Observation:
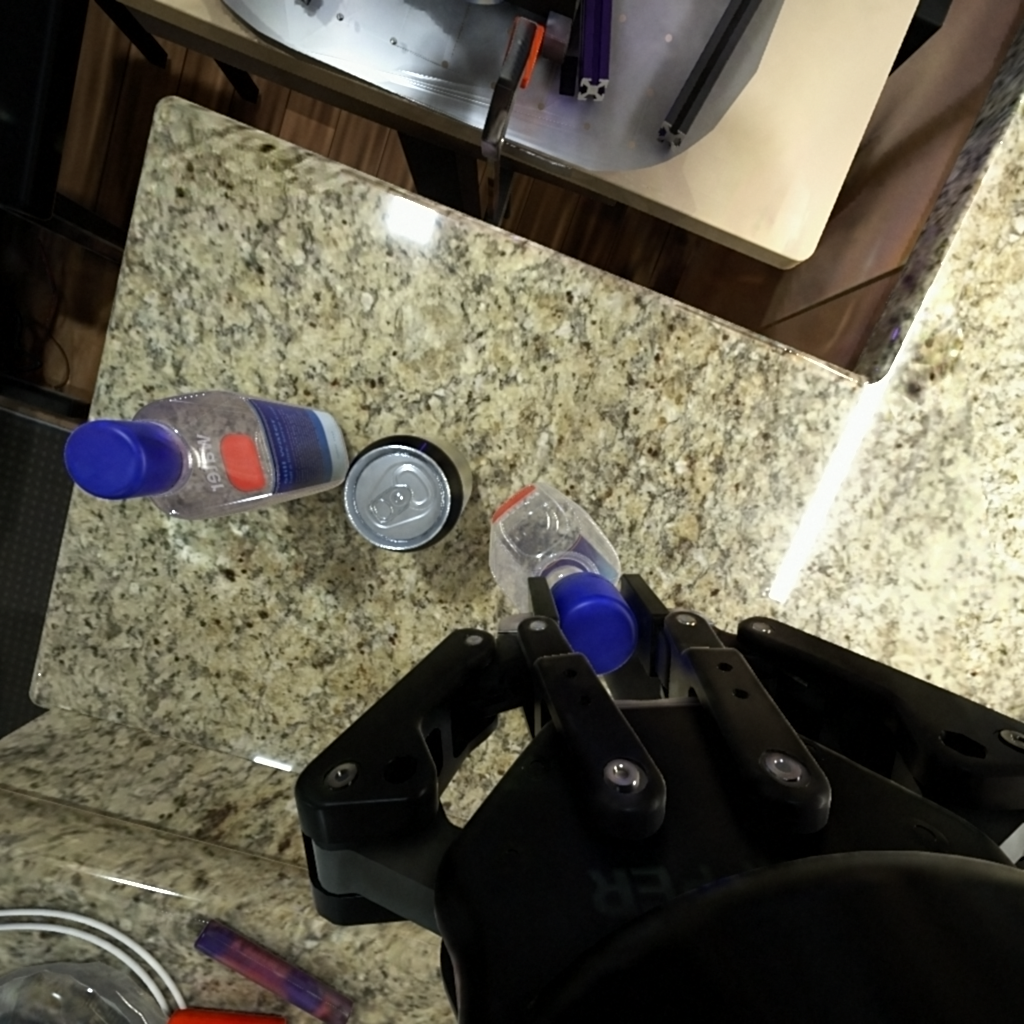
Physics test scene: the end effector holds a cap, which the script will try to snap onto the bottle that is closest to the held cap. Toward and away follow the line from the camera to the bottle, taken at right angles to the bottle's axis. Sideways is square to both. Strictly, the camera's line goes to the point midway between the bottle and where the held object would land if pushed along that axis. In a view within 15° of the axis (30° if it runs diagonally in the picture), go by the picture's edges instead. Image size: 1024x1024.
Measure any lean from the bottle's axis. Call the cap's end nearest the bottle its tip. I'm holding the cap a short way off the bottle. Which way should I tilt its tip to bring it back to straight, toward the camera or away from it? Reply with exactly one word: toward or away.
away
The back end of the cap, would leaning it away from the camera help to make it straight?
No
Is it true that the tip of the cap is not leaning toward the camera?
No
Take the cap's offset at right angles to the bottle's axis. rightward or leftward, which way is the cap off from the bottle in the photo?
rightward
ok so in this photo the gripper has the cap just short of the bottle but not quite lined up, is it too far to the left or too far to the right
too far to the right
